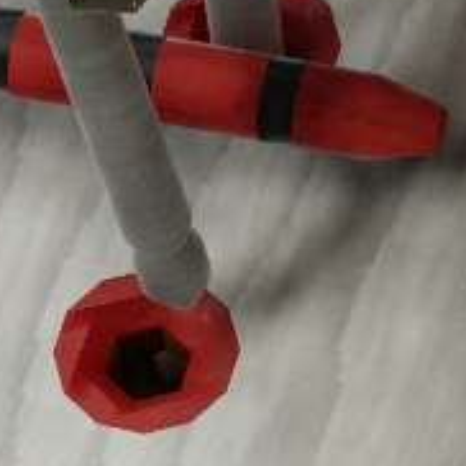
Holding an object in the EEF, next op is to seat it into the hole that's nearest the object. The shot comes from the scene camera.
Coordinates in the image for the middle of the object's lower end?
[185, 299]
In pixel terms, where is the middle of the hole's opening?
[146, 351]
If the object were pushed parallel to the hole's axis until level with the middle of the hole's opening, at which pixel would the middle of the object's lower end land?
[189, 328]
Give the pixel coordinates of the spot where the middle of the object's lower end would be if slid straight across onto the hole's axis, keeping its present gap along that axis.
[141, 322]
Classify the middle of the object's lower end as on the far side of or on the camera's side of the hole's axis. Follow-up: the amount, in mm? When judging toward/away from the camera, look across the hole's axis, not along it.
1 mm to the far side
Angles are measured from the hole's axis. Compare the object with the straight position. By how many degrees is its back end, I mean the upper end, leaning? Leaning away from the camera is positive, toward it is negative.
+5.2°
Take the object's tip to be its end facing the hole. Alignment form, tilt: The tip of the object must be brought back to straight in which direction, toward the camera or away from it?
The tip must be brought back 5.2° away from the camera.
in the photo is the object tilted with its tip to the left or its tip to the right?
right
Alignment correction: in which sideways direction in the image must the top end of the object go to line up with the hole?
Right
